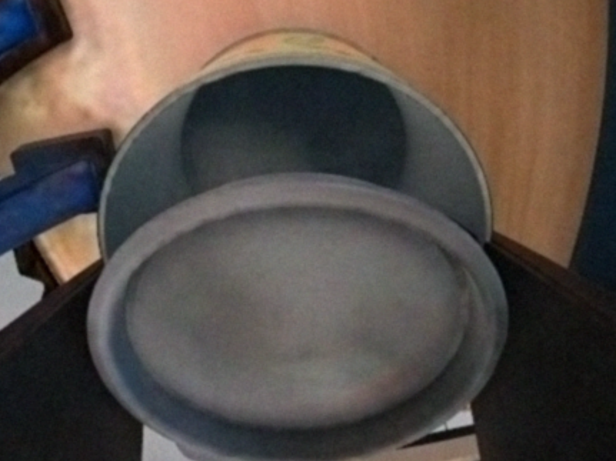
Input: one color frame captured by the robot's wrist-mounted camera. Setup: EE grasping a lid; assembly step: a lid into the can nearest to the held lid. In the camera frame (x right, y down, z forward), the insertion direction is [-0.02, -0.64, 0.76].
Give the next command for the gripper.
Shift the lid 0.012 m closer to the camera. Then guide it straight in.
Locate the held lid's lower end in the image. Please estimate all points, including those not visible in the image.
(298, 338)
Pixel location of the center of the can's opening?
(296, 271)
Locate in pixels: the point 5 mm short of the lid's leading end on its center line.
(298, 361)
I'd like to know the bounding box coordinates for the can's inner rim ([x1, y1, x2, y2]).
[104, 68, 487, 383]
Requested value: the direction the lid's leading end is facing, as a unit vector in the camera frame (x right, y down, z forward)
[-0.03, -0.63, 0.78]
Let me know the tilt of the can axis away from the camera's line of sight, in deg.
39
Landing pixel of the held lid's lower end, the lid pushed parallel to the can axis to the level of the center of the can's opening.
(297, 324)
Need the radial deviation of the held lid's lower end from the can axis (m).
0.012
